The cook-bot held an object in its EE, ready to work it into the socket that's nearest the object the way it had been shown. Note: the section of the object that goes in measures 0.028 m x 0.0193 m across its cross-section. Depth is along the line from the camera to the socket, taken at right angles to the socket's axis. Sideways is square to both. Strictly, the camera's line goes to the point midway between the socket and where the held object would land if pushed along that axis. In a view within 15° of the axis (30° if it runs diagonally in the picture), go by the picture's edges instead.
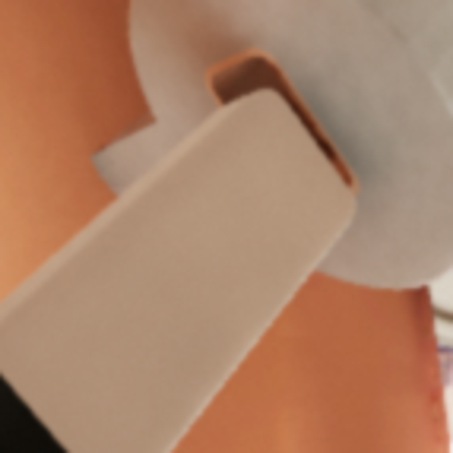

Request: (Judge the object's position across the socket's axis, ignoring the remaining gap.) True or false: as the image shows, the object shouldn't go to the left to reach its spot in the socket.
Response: False

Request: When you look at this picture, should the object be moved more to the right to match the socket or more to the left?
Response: left
